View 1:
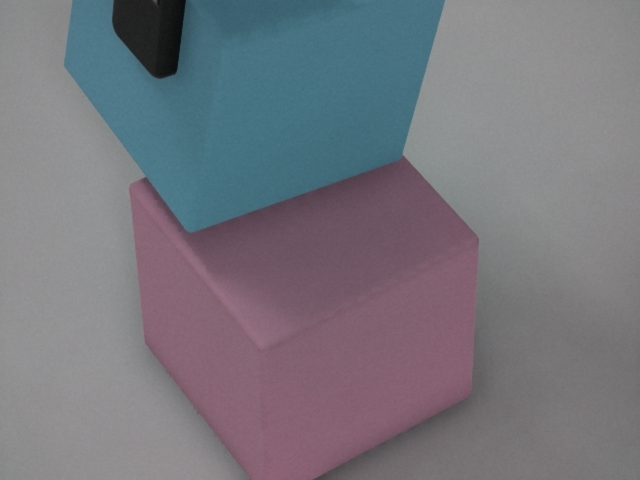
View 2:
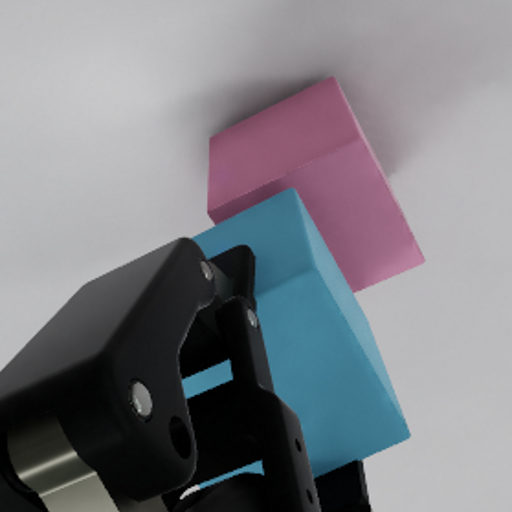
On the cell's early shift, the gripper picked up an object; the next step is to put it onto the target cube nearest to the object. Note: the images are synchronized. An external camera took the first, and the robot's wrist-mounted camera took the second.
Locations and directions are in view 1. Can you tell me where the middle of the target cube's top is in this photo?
x=302, y=209
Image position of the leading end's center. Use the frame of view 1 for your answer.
x=231, y=113
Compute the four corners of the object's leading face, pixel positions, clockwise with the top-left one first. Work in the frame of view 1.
x=60, y=65, x=271, y=1, x=403, y=161, x=187, y=236
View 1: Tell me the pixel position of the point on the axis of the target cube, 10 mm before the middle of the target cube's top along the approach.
x=301, y=181
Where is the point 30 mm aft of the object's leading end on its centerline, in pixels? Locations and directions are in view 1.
x=250, y=21
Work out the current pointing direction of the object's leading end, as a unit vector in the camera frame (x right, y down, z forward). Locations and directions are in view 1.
[-0.17, 0.67, 0.72]
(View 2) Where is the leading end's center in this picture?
x=257, y=290
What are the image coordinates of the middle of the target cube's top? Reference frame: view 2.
x=319, y=239
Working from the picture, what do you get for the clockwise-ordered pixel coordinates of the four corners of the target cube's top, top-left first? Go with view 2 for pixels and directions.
x=204, y=212, x=362, y=136, x=428, y=264, x=282, y=326
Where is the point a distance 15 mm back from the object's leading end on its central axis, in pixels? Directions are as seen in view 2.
x=258, y=313
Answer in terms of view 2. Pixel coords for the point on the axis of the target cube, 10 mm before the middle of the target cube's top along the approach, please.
x=323, y=255
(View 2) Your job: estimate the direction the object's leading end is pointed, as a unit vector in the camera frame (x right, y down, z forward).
[-0.01, -0.28, 0.96]
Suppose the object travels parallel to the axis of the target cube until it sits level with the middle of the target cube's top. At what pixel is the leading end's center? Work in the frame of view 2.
x=255, y=272
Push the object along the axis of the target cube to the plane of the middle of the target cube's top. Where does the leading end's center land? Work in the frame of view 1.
x=233, y=143
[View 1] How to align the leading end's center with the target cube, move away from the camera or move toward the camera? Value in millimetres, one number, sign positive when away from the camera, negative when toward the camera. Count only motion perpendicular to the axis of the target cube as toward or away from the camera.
-22.5
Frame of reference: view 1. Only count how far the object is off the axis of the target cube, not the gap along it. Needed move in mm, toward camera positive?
22.5 mm
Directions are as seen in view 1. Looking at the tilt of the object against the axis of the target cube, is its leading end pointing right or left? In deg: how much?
left, 11 degrees
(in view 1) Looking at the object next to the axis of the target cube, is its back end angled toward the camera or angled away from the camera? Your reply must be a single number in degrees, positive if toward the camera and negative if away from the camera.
-1
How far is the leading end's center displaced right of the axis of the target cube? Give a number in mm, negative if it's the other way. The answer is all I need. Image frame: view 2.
-25.0
